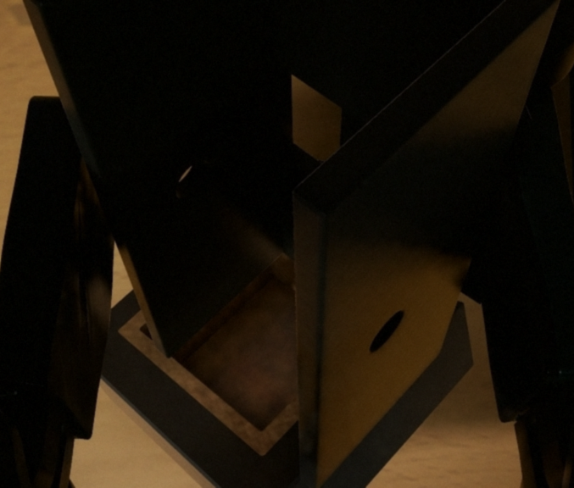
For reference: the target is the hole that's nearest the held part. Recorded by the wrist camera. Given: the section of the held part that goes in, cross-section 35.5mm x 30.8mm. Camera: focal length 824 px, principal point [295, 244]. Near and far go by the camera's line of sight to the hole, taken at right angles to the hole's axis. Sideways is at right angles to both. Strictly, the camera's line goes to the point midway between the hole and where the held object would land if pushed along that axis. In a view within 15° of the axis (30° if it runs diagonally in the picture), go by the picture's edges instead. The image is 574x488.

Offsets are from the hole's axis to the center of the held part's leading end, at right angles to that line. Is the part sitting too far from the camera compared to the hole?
No
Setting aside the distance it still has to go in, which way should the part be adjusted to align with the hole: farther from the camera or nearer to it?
Farther
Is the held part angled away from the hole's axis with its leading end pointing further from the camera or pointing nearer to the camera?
further
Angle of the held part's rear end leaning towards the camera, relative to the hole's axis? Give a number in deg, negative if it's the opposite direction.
14
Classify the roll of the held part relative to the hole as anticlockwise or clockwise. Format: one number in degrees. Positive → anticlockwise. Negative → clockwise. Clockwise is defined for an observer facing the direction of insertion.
1
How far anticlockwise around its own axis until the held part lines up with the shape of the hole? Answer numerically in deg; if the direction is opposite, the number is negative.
-1
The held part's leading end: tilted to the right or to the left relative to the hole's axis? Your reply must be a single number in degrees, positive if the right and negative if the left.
-8
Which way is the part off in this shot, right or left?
It's off to the right.
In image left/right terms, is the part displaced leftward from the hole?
No
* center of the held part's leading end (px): [297, 351]
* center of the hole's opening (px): [256, 318]
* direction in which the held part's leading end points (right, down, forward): [0.02, 0.52, 0.85]
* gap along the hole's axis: 10.1 mm
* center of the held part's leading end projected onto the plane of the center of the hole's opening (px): [311, 382]
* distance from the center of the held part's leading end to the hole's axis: 18.6 mm
